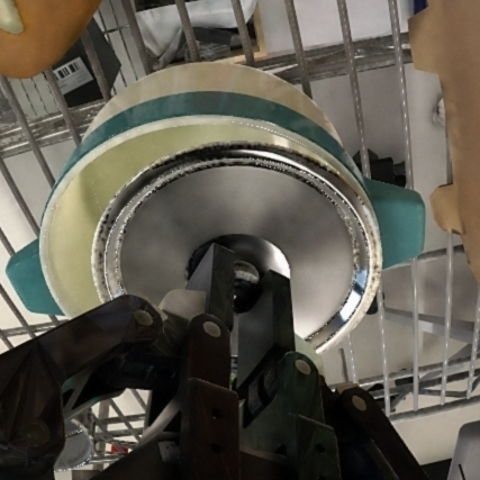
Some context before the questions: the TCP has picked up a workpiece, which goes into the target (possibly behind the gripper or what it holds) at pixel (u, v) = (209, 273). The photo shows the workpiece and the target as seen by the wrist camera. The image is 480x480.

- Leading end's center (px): (237, 270)
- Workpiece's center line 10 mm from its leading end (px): (237, 288)
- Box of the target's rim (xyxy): [45, 125, 372, 374]
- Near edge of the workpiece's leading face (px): (239, 156)
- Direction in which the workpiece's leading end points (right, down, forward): [-0.02, -0.55, 0.84]
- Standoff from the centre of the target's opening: 7 mm
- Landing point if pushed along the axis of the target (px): (236, 256)

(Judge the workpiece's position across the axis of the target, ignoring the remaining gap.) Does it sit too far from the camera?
No.

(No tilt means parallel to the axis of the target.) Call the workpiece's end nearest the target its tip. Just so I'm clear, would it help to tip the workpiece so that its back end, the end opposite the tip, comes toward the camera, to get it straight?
No

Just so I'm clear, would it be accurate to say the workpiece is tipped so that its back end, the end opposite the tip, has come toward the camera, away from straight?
Yes

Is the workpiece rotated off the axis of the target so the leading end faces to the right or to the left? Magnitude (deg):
Right, 1°
